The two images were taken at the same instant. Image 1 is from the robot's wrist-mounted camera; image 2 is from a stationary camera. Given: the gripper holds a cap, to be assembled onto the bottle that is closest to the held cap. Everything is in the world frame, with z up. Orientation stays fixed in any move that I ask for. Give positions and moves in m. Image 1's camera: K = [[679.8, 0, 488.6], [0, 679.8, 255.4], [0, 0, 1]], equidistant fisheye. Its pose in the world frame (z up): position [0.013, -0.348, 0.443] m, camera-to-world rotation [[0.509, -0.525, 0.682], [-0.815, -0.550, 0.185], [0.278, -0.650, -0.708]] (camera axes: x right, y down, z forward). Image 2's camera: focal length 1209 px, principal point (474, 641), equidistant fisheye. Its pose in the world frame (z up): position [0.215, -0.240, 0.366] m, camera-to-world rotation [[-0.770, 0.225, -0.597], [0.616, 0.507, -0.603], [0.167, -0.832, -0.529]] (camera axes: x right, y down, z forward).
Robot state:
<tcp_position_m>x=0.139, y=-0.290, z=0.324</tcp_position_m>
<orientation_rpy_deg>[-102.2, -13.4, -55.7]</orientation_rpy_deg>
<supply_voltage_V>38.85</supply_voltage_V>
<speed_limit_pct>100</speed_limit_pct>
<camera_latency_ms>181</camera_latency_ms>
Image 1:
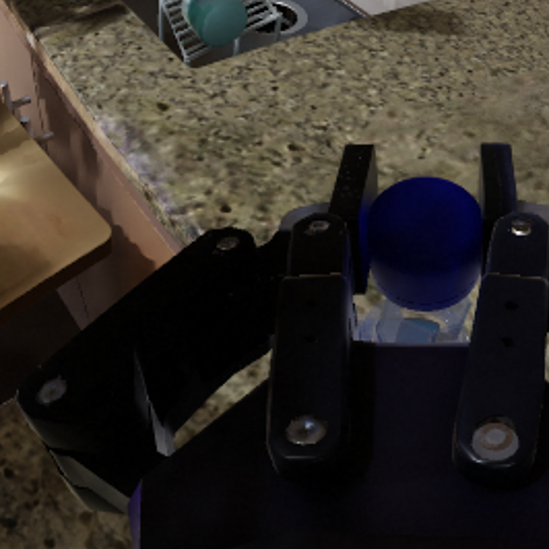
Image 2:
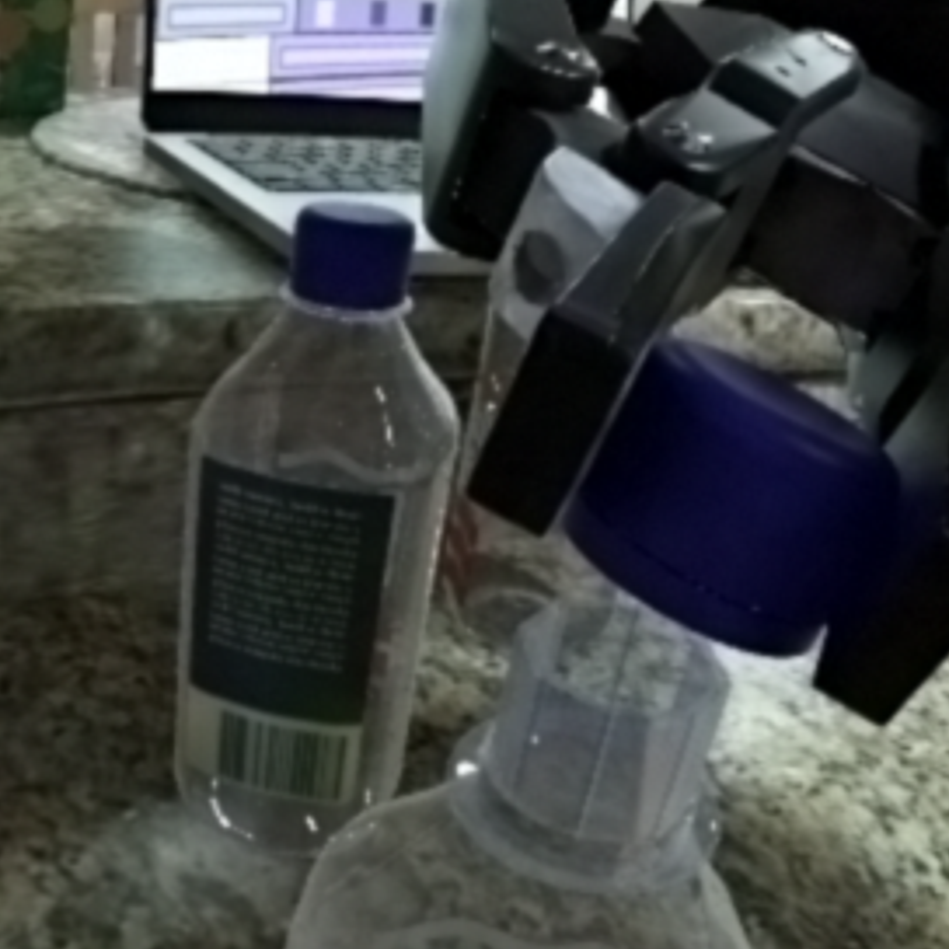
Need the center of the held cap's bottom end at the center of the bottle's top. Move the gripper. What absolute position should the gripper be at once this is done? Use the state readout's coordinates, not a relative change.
x=0.140, y=-0.294, z=0.312
